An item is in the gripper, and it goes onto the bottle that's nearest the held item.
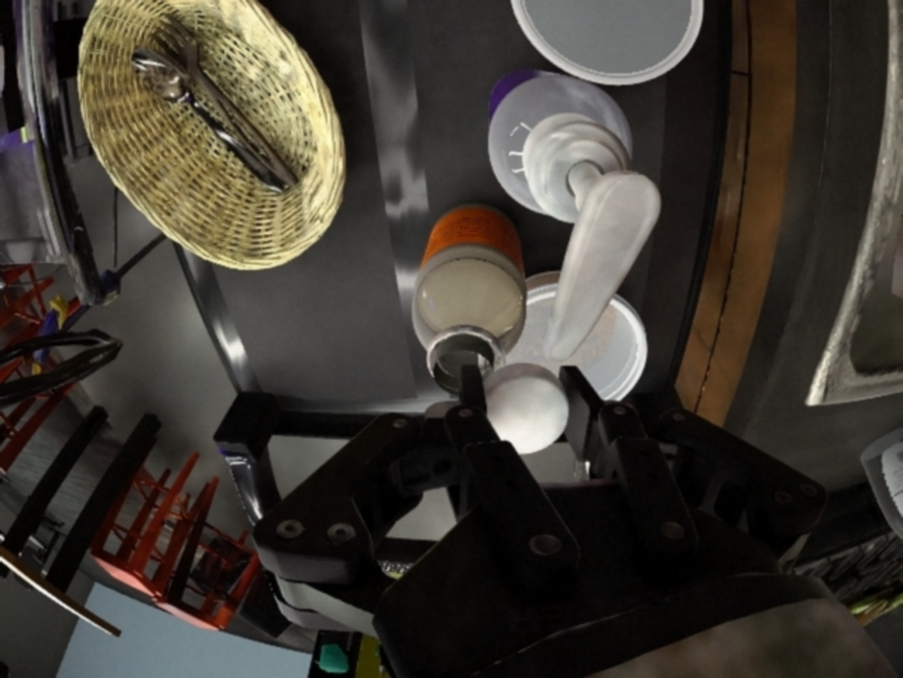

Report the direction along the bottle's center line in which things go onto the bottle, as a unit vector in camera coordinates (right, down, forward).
[0.08, -0.59, 0.80]
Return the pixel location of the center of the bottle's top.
(466, 363)
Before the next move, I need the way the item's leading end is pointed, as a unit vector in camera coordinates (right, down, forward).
[0.02, -0.40, 0.92]
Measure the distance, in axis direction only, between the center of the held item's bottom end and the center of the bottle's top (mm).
31
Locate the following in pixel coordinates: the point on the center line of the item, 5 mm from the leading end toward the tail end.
(522, 411)
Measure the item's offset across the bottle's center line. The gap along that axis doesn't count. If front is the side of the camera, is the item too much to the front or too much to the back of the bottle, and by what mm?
Too much to the front, 6 mm.
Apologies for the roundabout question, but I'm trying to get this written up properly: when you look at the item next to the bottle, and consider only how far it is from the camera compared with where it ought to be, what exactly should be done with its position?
Move it farther from the camera
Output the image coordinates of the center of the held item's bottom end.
(520, 404)
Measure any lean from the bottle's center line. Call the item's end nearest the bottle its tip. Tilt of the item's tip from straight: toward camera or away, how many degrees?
Away, 12.6°
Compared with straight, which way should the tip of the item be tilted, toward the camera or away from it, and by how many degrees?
Toward the camera, 12.6°
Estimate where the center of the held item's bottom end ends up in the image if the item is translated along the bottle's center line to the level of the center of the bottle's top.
(518, 354)
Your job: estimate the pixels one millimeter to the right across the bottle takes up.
2.3
